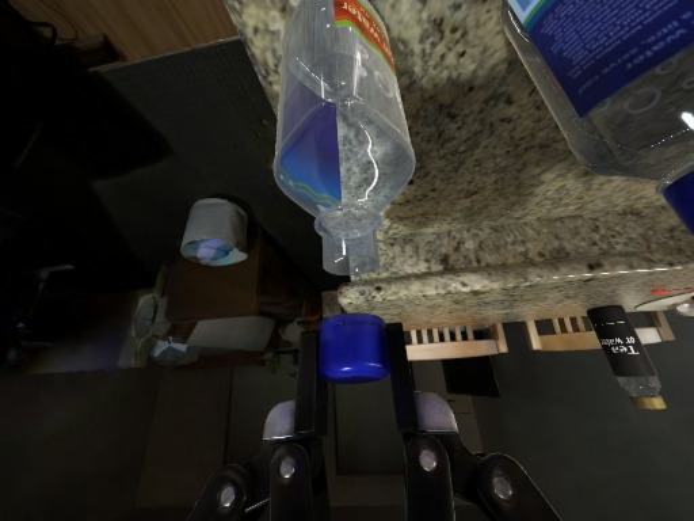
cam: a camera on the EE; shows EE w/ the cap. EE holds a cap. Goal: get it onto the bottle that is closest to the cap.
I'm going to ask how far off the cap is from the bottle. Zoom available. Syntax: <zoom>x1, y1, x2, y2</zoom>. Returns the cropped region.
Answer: <zoom>290, 240, 470, 420</zoom>
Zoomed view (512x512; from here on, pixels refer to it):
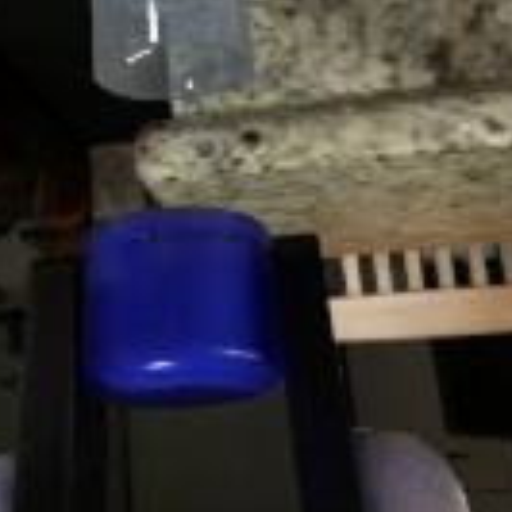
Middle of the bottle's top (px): (174, 72)
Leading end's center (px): (176, 243)
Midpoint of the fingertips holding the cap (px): (177, 263)
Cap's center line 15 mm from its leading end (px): (181, 340)
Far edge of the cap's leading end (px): (178, 274)
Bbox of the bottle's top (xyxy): [94, 39, 254, 100]
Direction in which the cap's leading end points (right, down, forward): [-0.04, -0.81, 0.58]
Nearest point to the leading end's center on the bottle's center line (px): (186, 228)

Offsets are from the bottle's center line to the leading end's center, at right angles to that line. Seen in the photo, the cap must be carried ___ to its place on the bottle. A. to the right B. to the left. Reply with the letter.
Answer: A

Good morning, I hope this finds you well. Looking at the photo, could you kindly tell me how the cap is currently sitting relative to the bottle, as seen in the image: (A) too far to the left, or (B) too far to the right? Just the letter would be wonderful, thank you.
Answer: A

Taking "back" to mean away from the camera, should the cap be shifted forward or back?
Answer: forward

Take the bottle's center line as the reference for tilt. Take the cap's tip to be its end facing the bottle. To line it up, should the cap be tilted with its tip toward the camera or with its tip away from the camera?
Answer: Tilt it 12° with its tip toward the camera.
